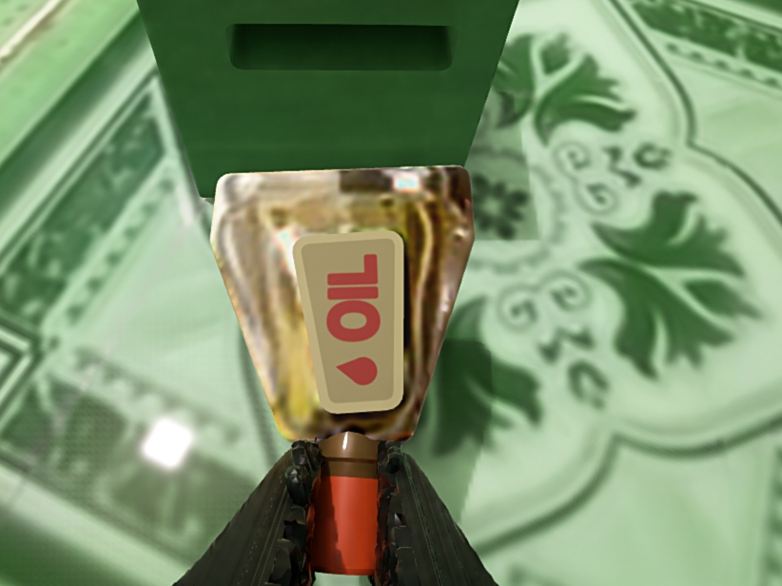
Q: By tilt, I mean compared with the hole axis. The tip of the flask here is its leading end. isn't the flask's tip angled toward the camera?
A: yes
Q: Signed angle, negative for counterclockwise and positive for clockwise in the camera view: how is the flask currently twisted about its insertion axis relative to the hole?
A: -3°
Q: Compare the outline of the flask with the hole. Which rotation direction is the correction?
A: Clockwise
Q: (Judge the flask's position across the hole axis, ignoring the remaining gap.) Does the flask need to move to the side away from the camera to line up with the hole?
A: Yes
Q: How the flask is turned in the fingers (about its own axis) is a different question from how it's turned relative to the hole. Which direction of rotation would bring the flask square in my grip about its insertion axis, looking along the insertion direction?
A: Clockwise
